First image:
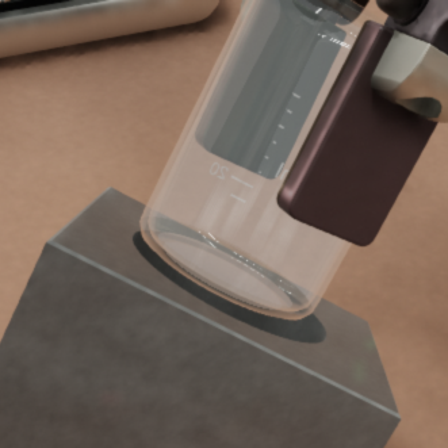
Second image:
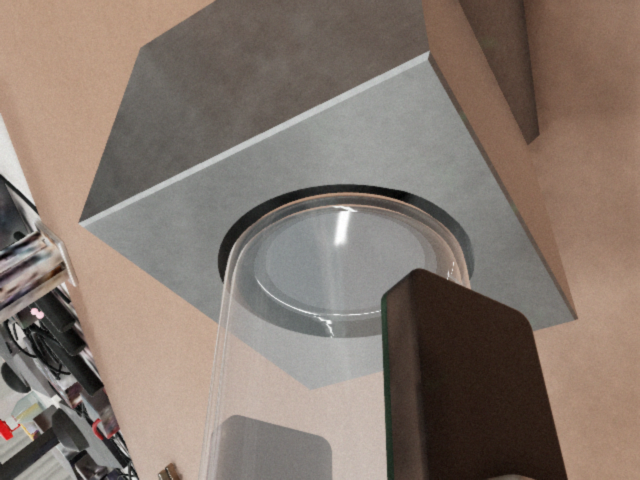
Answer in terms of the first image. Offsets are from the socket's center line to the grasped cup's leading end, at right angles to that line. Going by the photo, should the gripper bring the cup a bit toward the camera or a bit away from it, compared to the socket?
A bit toward the camera, 1.3 mm.

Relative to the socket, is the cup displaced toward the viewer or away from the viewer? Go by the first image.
Away from the viewer

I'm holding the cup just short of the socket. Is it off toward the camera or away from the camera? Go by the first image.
It's off away from the camera.

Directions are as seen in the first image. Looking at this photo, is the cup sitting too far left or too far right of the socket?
It's sitting too far left.
